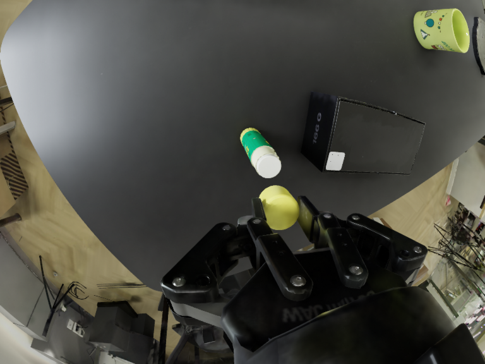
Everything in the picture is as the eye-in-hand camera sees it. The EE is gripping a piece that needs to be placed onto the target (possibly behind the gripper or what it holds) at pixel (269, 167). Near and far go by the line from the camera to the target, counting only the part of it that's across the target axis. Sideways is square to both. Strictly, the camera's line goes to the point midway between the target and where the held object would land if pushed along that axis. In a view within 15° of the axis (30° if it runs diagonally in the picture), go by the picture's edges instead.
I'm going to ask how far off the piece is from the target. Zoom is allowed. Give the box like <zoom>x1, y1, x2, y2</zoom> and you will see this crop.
<zoom>220, 130, 350, 260</zoom>
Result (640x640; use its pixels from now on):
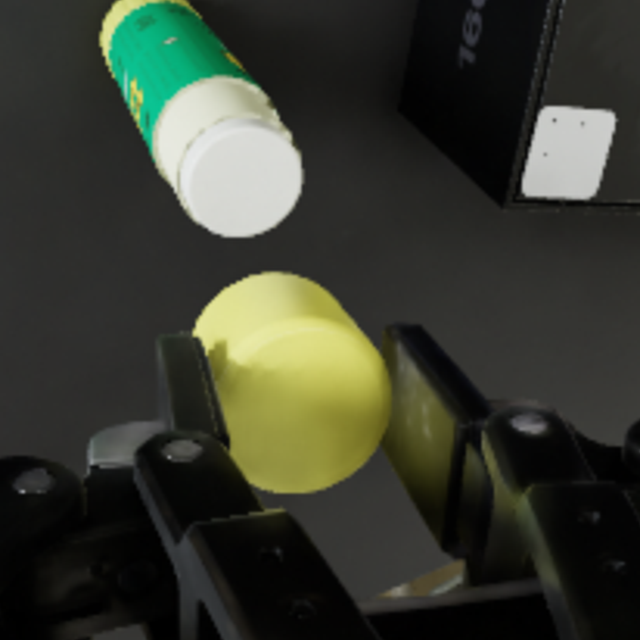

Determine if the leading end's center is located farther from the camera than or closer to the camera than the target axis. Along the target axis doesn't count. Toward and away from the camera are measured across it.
farther

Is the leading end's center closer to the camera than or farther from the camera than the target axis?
farther

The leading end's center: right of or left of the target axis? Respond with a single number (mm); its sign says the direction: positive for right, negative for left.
-11.6

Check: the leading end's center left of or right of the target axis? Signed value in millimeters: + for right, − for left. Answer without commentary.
-11.6

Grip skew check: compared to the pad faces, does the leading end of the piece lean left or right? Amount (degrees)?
0°

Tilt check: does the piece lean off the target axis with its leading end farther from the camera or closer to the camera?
farther

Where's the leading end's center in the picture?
[271, 353]

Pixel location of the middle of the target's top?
[245, 184]

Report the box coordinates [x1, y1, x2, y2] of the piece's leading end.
[189, 273, 351, 429]

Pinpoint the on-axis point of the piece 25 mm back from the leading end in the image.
[298, 402]

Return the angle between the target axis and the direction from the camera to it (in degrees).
29°

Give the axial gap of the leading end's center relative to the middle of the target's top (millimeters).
32.2 mm

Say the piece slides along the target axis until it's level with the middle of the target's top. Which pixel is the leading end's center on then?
[229, 270]

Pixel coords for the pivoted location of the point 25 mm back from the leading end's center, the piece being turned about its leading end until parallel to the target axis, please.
[311, 435]

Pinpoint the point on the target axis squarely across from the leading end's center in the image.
[292, 258]
